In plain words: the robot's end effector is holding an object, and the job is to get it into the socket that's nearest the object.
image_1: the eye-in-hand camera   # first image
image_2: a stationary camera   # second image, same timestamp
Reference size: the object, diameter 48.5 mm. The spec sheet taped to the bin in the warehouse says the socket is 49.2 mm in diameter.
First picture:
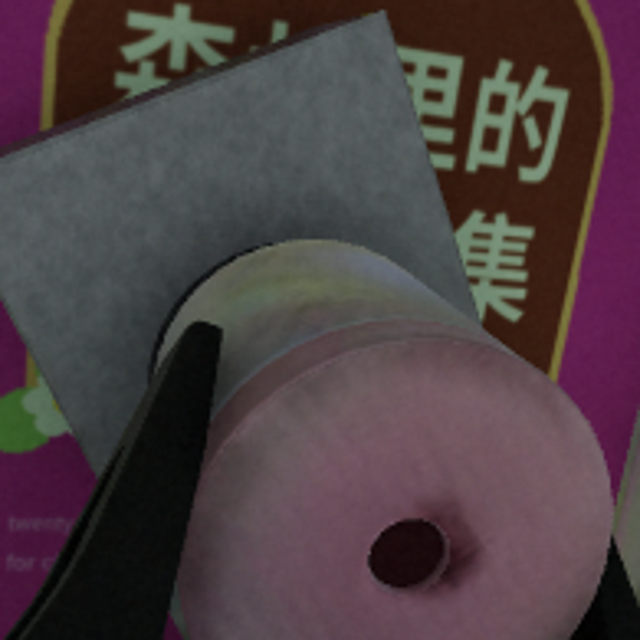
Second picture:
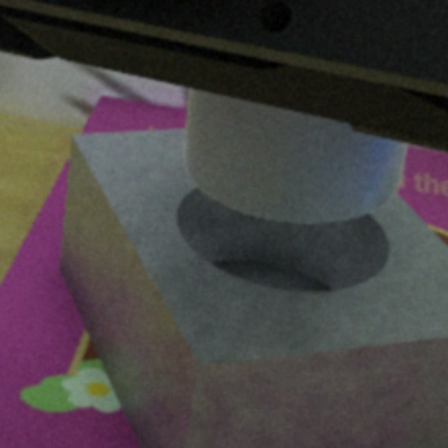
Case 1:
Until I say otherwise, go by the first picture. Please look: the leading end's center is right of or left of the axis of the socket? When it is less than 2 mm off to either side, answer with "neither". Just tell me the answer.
neither
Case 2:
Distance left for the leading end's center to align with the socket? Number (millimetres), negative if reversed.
-0.7
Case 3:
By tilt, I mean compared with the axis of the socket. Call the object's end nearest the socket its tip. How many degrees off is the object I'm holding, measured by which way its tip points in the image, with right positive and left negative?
4°
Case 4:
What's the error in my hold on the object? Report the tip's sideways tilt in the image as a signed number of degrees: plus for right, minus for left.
4°
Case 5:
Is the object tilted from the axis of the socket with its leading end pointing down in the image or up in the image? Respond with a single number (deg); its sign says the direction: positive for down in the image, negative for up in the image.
0
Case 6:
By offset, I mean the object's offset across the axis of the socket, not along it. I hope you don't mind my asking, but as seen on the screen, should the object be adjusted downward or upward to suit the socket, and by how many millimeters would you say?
Downward, 3.2 mm
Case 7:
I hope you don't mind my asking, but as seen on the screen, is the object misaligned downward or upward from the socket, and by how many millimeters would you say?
Upward, 3.2 mm
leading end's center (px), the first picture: x=308, y=388
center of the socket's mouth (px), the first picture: x=291, y=381
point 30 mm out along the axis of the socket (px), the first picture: x=341, y=442
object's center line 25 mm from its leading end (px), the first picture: x=343, y=447
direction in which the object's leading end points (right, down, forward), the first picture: [-0.25, -0.30, 0.92]
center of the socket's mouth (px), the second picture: x=282, y=228
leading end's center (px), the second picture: x=290, y=169
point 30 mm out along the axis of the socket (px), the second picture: x=309, y=111
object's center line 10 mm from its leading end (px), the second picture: x=295, y=129
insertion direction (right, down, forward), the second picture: [-0.09, 0.81, 0.58]
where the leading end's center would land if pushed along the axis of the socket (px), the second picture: x=278, y=221
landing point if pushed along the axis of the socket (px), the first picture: x=287, y=364
